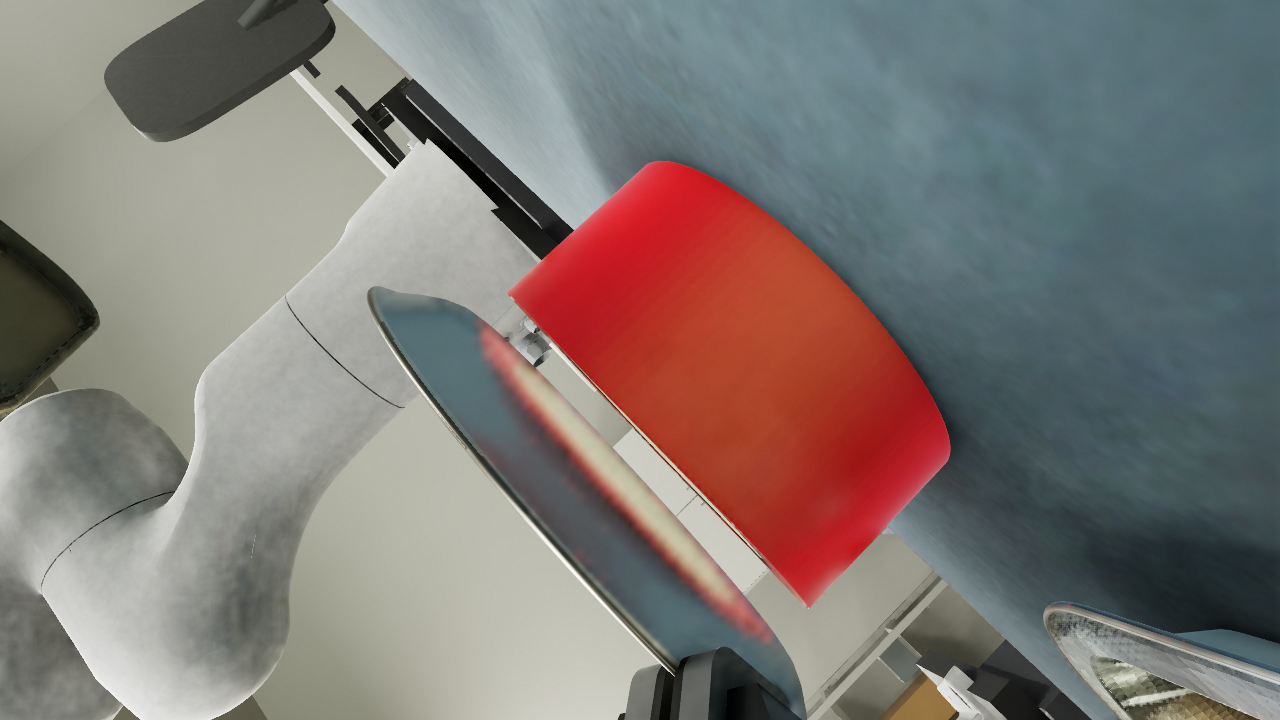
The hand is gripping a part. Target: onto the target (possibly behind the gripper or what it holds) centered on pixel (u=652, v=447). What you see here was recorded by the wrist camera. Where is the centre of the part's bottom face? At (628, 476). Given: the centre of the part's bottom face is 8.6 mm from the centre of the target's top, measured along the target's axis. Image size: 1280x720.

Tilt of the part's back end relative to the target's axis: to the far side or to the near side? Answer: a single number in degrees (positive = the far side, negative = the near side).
1

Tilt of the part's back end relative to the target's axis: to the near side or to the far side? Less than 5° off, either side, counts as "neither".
neither

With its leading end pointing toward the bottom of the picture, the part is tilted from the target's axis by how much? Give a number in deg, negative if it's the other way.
1

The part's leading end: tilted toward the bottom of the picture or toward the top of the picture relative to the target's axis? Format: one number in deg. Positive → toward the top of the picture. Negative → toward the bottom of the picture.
-1

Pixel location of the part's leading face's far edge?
(634, 469)

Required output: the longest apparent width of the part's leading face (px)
501

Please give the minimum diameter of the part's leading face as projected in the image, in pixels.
26

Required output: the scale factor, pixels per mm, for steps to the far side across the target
0.1

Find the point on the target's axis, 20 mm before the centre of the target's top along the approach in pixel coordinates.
(592, 505)

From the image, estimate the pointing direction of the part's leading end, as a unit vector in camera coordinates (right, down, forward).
[0.73, -0.68, 0.06]

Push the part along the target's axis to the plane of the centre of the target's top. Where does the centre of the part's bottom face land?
(655, 450)
